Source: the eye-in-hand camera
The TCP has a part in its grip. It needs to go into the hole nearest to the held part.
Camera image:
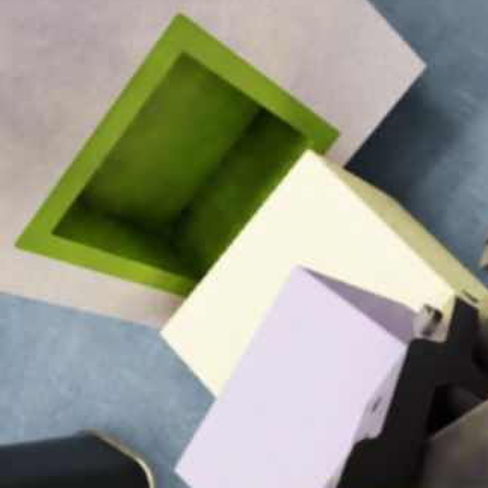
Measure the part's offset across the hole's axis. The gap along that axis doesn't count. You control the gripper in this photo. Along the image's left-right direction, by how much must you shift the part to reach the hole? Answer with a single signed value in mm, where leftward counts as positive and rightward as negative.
-9.5 mm

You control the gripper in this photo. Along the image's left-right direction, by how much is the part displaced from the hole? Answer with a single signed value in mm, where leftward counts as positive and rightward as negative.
+9.5 mm

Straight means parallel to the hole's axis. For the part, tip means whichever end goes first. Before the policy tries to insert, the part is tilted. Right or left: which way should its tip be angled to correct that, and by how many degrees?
Right, 11 degrees

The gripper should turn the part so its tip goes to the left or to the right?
So the tip goes to the right.

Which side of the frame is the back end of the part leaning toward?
Right

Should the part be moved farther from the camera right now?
Yes
